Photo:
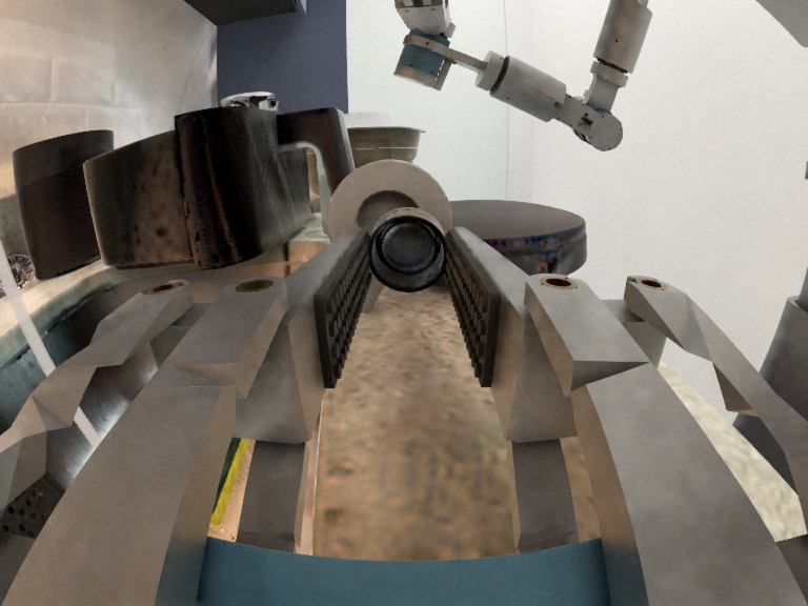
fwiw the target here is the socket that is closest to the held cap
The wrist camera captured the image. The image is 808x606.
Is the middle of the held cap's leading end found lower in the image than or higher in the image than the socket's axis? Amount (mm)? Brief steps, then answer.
Leading end at [408, 242], socket at [389, 223]
Gap along the axis ≈ 21.7 mm
Pushed straight in, it lands at [407, 230]
Its miss has a component of 6.5 px down in the image
Scale that way ≈ 2.16 px/mm
Offset = 6.5 / 2.16 = 3.0 mm
So: 3.0 mm lower

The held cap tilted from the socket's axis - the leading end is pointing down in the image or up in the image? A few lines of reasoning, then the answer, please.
Leading end at [408, 242]
10 mm back along its center line: [407, 251]
If it were straight, that would be at [408, 249]
The difference has a component of 1.7 px down in the image
At about 2.61 px/mm, that's 1.7 / 2.61 = 0.7 mm
Its tail end leans asin(0.7 / 10) = 4° that way, so its leading end points up in the image
So: up
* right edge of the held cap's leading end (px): [445, 243]
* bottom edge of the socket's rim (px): [389, 256]
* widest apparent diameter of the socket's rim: 69 px
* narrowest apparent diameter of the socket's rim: 65 px
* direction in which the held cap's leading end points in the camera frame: [0.01, -0.48, 0.88]
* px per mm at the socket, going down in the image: 2.2
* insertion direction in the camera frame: [0.01, -0.42, 0.91]
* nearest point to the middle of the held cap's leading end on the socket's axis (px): [386, 235]
